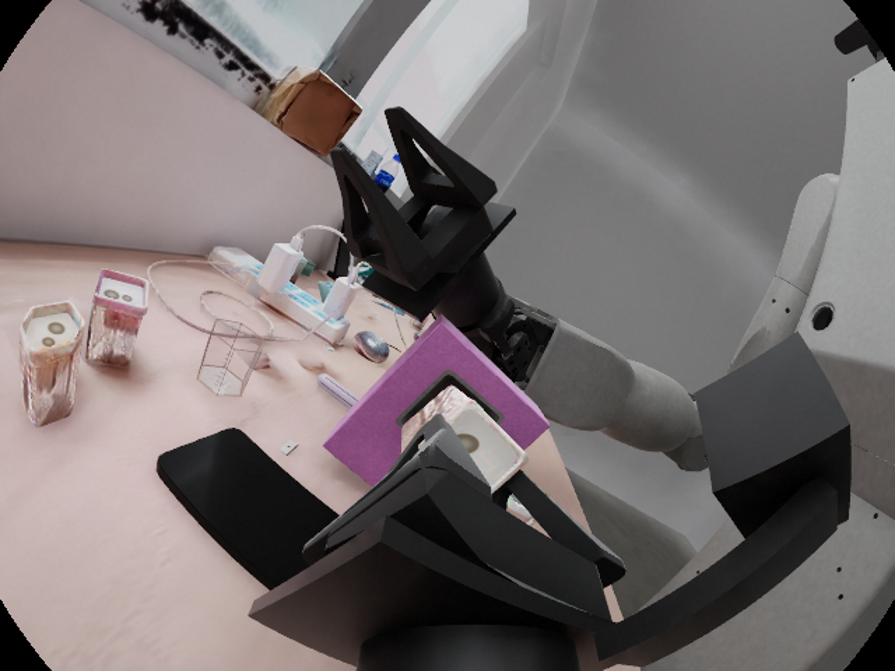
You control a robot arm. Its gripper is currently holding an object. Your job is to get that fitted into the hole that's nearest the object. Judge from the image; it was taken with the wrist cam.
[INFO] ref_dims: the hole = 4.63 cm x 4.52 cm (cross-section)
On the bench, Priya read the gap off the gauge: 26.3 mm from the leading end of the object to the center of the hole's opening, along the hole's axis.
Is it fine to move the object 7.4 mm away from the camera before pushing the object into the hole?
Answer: No. Swing the object's rear end 10° left and 6° away from the camera, pivoting on its leading end. Turn it 6° counterclockwise, as seen from its rear end. Then make that move, and slide it straight in.
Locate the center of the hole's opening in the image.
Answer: (450, 420)
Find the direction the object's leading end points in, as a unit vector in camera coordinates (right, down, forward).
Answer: [-0.18, -0.08, 0.98]
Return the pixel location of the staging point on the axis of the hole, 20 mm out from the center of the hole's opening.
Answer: (450, 434)
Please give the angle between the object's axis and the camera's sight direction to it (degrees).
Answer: 22°
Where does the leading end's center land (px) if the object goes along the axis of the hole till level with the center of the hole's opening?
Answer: (447, 409)
